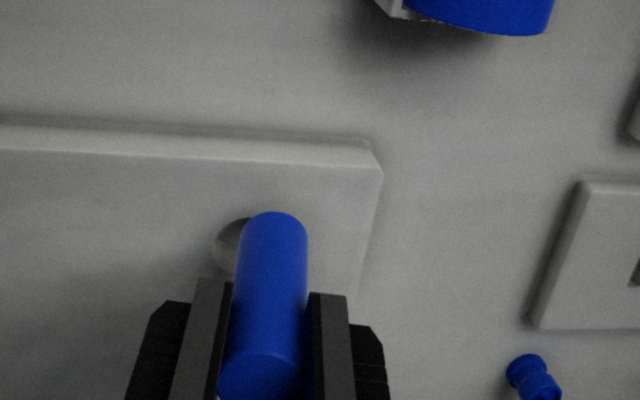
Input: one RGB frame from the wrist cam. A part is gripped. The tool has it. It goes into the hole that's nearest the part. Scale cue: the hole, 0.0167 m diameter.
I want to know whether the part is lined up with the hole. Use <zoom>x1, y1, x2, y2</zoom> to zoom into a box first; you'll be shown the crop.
<zoom>80, 10, 470, 400</zoom>
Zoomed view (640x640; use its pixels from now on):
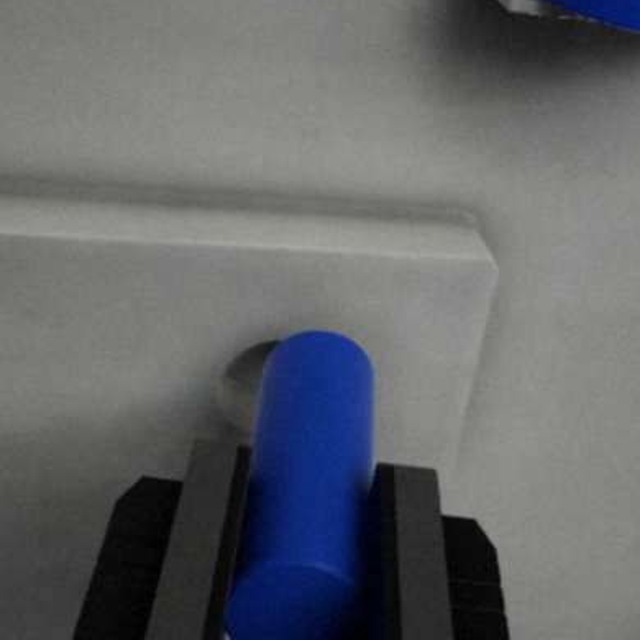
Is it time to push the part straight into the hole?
No. Swing the part's tail end 12° right and 5° away from the camera, pivoting on its leading end. Shift the part 6.6 mm left and 7.9 mm away from the camera. Then guide it straight in.
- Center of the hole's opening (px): [274, 389]
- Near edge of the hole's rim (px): [261, 343]
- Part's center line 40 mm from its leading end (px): [300, 563]
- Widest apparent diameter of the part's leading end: 112 px
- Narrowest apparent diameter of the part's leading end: 95 px
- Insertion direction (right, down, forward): [-0.22, -0.50, 0.84]
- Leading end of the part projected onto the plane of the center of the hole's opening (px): [305, 335]
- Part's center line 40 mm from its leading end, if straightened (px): [378, 570]
